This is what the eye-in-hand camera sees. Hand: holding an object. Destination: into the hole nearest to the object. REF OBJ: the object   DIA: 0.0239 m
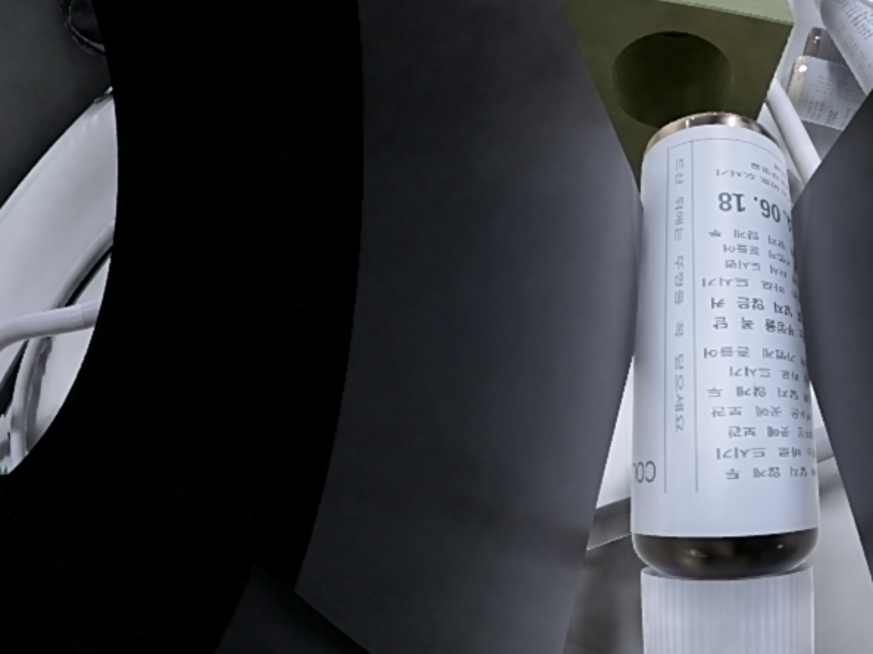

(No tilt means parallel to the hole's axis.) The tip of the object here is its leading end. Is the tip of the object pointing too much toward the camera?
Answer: Yes
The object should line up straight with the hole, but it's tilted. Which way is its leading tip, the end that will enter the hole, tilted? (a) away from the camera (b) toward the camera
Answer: b
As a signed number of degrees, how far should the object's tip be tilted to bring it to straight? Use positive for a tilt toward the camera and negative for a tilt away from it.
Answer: -7°
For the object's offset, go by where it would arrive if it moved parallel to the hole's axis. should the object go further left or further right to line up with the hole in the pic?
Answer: further left
